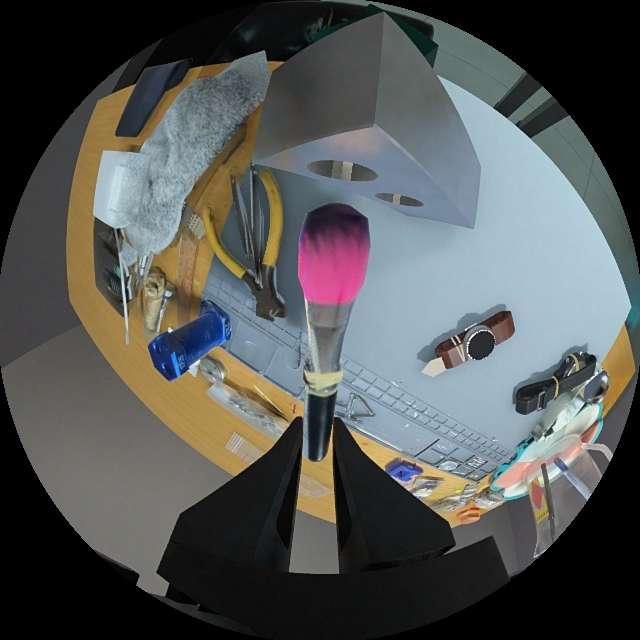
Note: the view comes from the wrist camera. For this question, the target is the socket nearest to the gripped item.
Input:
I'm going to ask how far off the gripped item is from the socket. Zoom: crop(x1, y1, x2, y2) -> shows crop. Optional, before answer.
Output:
crop(230, 50, 620, 440)
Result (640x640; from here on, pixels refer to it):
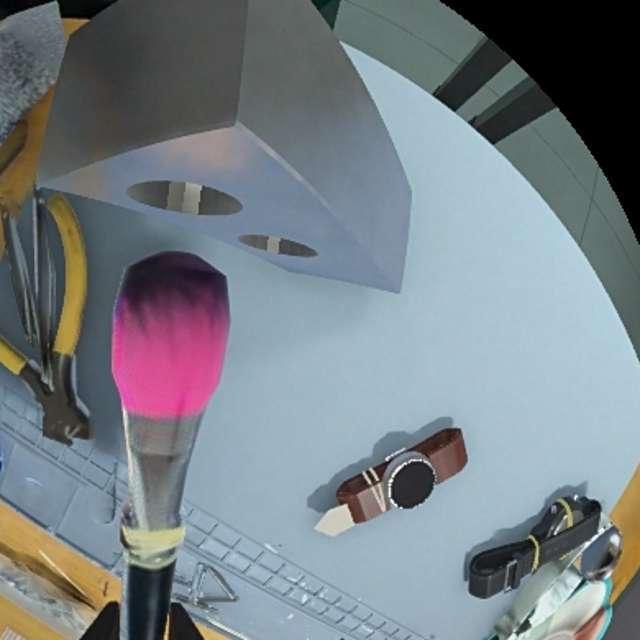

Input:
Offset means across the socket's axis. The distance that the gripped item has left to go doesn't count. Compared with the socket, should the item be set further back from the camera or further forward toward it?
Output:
Further back

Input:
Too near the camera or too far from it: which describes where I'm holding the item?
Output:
Too near the camera.

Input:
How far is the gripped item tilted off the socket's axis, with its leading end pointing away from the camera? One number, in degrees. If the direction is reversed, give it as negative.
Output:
0.6

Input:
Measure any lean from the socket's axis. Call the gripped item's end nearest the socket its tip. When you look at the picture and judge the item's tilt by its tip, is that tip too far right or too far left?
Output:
The tip is too far left.

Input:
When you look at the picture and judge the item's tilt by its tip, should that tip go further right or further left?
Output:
The tip should go further right.
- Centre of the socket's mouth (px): [184, 200]
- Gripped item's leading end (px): [176, 253]
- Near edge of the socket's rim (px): [187, 182]
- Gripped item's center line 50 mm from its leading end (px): [156, 486]
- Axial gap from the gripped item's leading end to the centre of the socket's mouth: 13 mm
